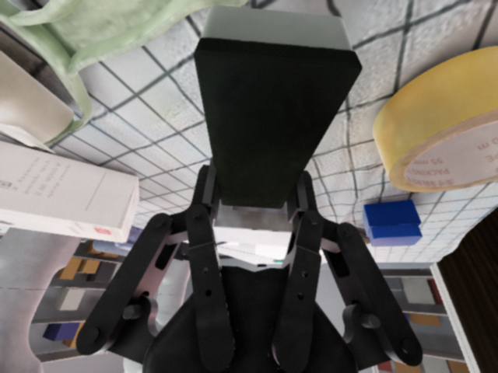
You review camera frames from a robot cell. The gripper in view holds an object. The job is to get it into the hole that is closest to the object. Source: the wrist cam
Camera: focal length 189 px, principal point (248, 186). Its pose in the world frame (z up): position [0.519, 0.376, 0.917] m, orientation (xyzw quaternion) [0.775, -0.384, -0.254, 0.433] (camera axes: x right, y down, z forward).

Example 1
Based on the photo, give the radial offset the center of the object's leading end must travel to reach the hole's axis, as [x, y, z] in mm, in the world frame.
[5.0, -8.0, -4.2]
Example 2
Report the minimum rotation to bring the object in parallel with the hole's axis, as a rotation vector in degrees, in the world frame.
[-1, 2, 0]
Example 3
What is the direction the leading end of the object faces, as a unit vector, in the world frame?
[-0.85, -0.53, -0.03]
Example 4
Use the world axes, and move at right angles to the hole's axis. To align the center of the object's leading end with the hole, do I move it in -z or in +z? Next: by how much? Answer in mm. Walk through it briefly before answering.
Move right ≈ 8.8 mm, along [0.52, -0.84, 0.14]
Move away from the camera ≈ 5.5 mm, along [0.07, -0.12, -0.99]
z: 8.8 × 0.14 + 5.5 × -0.99 = -4.2 mm
Answer: 4.2 mm -z
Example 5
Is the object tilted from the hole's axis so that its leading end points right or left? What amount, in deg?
0°
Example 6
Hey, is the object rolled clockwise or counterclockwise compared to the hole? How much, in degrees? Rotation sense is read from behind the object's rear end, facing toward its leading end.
1° counterclockwise
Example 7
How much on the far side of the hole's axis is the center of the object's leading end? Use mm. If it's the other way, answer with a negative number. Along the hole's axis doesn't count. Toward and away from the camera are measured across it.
-5.5
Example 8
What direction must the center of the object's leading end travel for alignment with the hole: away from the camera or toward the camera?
Away
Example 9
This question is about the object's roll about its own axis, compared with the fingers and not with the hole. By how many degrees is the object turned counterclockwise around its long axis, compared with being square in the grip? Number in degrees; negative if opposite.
0
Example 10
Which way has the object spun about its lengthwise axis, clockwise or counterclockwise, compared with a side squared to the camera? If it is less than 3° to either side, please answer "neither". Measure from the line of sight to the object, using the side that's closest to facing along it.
Counterclockwise
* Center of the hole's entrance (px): (262, 193)
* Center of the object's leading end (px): (252, 191)
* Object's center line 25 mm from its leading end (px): (254, 175)
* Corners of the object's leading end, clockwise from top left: (225, 173), (279, 177), (281, 209), (221, 205)
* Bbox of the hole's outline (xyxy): [229, 174, 293, 214]
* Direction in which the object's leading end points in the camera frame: [-0.06, 0.47, 0.88]
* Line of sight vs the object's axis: 27°
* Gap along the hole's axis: 10.8 mm
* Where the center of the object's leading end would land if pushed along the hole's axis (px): (251, 196)
